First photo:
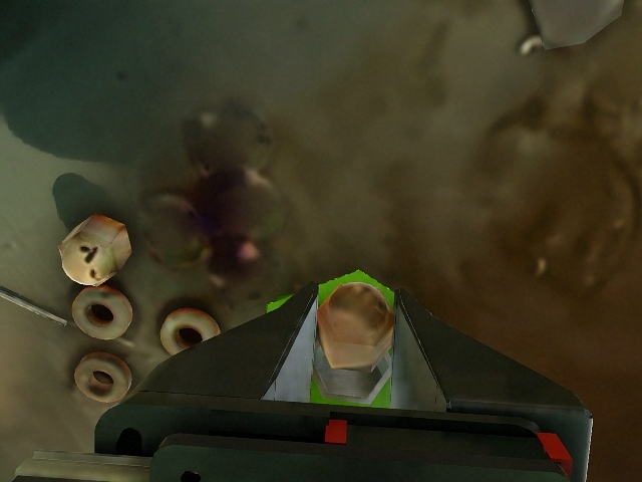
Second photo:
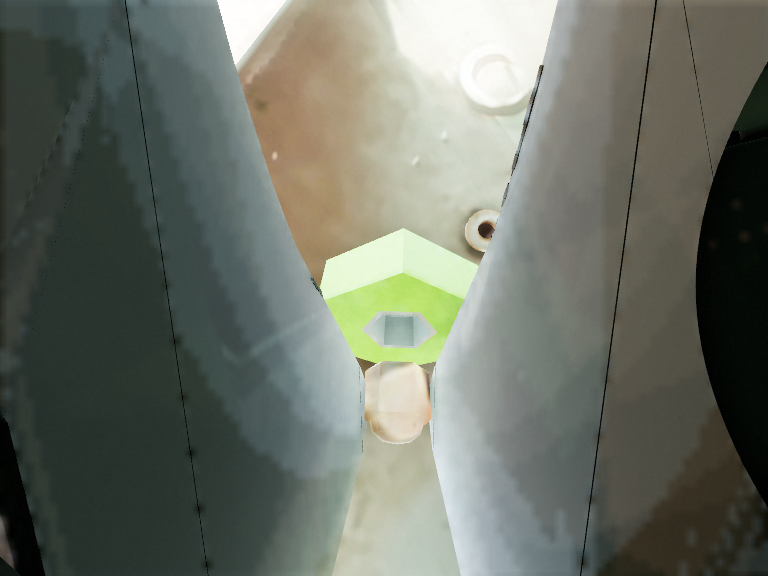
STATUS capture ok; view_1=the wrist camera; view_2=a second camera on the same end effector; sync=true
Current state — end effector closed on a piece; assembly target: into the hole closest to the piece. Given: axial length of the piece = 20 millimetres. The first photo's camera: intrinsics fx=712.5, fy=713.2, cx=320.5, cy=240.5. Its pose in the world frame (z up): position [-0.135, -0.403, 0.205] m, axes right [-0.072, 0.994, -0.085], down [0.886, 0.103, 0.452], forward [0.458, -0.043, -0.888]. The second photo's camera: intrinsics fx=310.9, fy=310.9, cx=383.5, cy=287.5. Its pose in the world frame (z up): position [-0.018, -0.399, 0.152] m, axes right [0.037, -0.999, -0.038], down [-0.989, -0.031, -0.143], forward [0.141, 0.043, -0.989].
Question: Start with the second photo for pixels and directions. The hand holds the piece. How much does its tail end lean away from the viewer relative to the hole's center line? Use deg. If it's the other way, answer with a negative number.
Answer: 8

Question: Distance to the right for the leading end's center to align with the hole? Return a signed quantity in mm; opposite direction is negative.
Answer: 0
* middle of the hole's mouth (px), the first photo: (349, 362)
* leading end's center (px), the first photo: (353, 343)
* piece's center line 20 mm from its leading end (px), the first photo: (358, 299)
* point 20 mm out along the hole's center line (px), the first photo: (354, 332)
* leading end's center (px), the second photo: (397, 369)
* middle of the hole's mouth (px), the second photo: (399, 331)
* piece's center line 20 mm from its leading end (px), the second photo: (395, 441)
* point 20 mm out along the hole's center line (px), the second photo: (397, 389)
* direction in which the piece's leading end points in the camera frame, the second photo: [0.04, -0.85, 0.53]
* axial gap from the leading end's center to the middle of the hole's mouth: 14 mm
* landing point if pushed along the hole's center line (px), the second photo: (398, 330)
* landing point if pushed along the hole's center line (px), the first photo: (351, 363)
